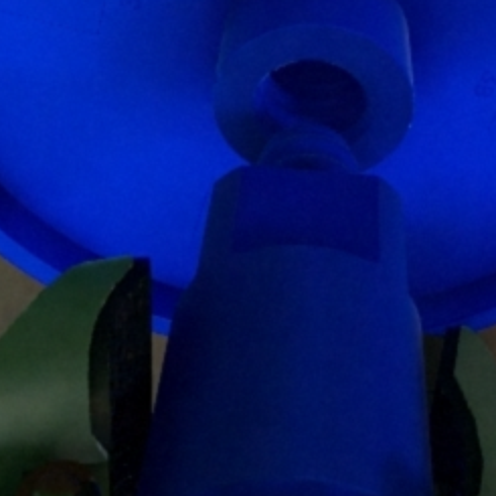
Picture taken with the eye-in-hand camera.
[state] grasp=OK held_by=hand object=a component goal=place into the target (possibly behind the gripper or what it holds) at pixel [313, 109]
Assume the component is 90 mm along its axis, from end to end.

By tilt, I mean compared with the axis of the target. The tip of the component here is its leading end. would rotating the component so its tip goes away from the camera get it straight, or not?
no
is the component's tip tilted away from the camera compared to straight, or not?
yes
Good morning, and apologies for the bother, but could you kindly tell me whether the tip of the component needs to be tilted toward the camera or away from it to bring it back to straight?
Toward
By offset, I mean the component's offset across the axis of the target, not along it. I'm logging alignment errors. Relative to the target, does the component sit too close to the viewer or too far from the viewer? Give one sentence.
It sits too far from the viewer.
